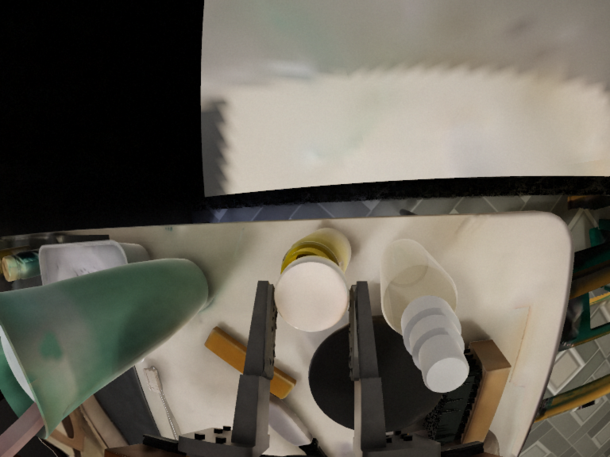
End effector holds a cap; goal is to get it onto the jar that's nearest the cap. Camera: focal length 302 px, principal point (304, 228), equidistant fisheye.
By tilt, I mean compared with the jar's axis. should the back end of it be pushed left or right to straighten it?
left
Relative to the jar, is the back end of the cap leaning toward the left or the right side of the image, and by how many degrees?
Toward the right side, 9 degrees
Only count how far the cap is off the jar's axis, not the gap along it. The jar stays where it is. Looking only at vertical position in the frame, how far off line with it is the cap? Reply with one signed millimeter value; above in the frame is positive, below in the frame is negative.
-1.5 mm
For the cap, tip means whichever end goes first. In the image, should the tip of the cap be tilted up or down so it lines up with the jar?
up
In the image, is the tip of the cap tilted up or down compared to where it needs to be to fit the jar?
down
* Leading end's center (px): (313, 289)
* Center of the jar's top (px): (305, 276)
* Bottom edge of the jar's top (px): (305, 300)
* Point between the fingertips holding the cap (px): (312, 290)
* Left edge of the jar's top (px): (280, 274)
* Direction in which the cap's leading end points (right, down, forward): [0.07, -0.02, 1.00]
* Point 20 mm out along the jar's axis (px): (294, 287)
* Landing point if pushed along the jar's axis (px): (319, 280)
